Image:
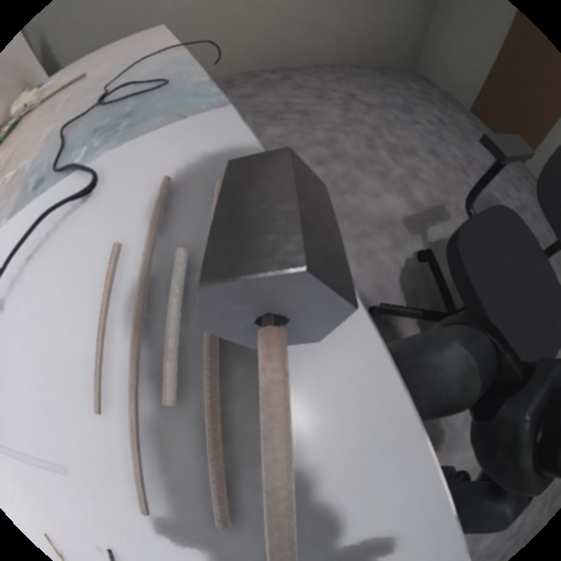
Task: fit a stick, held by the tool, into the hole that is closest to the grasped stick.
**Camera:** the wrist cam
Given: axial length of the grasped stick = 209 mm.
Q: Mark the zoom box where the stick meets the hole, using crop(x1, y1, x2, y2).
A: crop(200, 310, 330, 440)
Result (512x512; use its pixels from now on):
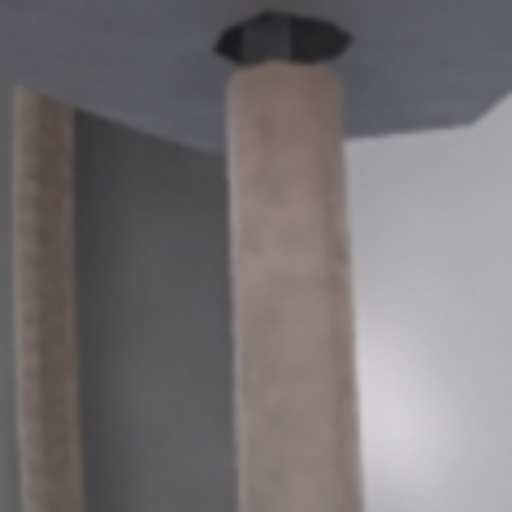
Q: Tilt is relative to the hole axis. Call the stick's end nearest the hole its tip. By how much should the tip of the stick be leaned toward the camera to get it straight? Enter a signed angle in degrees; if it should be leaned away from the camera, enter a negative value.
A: -6.3°
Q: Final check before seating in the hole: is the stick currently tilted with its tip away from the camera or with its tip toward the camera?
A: It is tilted with its tip 6.3° toward the camera.
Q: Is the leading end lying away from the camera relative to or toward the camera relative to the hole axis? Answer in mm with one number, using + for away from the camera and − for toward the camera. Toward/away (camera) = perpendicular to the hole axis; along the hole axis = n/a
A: +1
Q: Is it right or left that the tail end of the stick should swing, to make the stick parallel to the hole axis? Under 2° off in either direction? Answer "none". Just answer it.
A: none
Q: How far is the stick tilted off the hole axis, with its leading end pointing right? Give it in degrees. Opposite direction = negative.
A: -0.8
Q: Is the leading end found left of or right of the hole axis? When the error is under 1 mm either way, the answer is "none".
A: none
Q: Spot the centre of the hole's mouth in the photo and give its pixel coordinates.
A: (284, 43)
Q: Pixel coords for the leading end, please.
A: (281, 78)
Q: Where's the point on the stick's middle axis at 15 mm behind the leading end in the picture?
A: (289, 314)
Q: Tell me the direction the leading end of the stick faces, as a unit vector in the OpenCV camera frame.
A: [-0.04, -0.87, 0.49]
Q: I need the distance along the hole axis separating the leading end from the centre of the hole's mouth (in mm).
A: 2 mm
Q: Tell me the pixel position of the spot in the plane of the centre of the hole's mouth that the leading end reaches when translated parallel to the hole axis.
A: (280, 47)
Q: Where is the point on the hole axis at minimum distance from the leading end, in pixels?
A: (284, 74)
